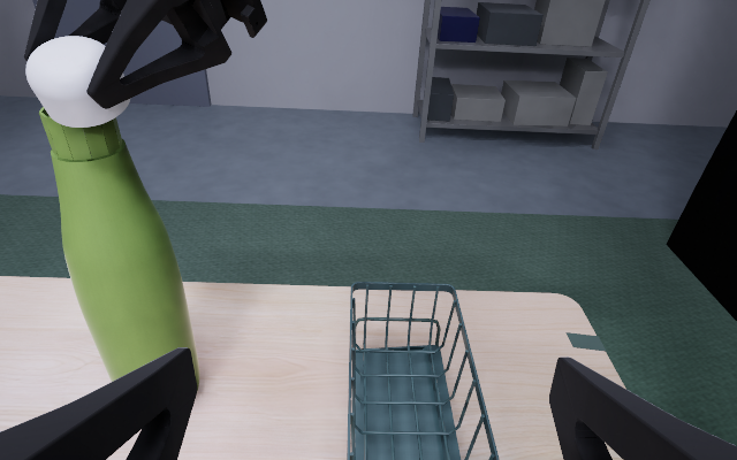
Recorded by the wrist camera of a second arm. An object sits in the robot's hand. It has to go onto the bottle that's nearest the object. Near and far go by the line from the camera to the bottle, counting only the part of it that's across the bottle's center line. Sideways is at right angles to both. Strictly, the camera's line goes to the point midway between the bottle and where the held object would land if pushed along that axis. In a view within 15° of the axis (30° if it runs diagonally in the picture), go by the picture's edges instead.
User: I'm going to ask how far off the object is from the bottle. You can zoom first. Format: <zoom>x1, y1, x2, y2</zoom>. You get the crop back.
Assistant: <zoom>0, 0, 190, 190</zoom>
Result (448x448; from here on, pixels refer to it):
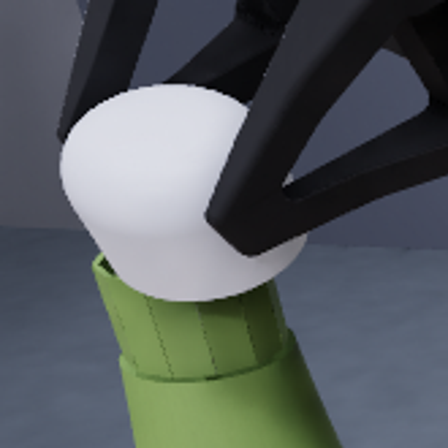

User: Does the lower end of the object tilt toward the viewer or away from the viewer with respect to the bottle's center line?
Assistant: away

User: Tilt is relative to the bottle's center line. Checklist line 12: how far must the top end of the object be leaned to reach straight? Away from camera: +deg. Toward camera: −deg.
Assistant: 20°

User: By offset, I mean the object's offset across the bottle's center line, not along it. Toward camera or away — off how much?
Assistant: 15.3 mm toward the camera.

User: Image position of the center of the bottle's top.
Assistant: (180, 254)

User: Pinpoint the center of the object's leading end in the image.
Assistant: (211, 235)

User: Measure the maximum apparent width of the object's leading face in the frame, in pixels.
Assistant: 202 px

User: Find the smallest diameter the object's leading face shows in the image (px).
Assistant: 121 px

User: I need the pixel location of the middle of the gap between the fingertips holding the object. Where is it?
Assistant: (151, 199)

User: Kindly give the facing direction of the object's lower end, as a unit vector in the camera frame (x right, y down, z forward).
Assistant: [-0.07, 0.55, 0.83]

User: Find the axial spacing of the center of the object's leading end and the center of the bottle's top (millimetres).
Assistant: 8.4 mm

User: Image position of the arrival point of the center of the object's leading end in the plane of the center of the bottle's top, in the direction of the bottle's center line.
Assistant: (221, 270)

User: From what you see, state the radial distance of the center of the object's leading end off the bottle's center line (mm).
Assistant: 17.1 mm
